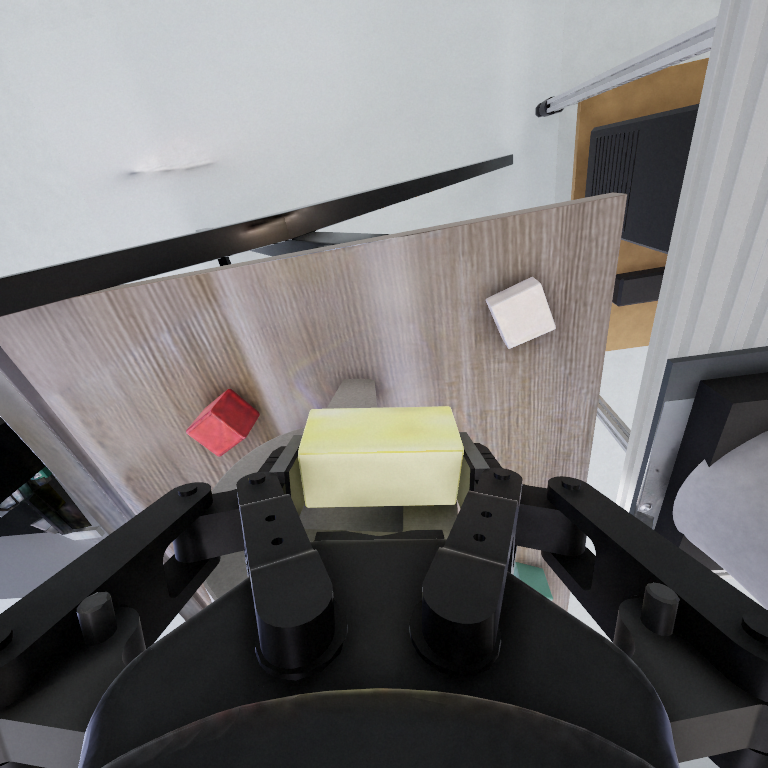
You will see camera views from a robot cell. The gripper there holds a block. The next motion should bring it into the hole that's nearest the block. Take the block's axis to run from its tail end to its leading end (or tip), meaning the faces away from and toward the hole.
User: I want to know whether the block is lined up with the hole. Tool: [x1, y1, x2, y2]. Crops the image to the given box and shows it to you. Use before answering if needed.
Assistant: [160, 310, 580, 730]
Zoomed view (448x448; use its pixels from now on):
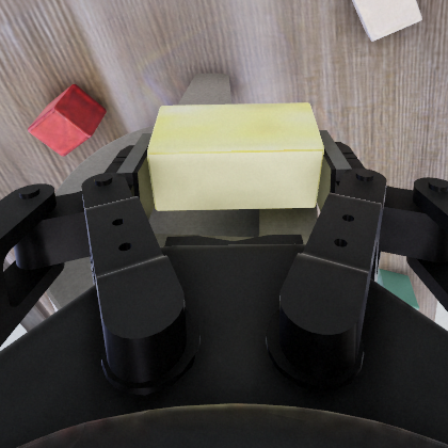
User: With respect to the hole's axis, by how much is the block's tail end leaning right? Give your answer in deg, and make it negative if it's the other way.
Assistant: 0
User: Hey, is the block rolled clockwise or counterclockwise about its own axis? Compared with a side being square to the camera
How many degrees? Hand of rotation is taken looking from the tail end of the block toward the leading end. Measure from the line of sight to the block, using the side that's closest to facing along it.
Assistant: clockwise, 1°
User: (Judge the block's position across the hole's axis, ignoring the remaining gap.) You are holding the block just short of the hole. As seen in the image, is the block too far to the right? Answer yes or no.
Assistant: Yes
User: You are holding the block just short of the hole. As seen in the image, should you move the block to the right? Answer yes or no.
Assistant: No
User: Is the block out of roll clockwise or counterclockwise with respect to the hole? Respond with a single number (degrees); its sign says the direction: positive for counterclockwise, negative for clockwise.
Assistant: 4
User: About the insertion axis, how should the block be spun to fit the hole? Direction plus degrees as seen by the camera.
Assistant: CW 4°
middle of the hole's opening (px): (181, 198)
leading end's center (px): (235, 183)
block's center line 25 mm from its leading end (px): (233, 133)
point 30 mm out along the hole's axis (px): (174, 143)
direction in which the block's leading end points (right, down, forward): [0.02, 0.87, 0.50]
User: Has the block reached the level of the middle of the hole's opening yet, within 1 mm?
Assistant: no
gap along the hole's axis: 7.9 mm
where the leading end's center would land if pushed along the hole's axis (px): (235, 196)
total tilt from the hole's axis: 1°
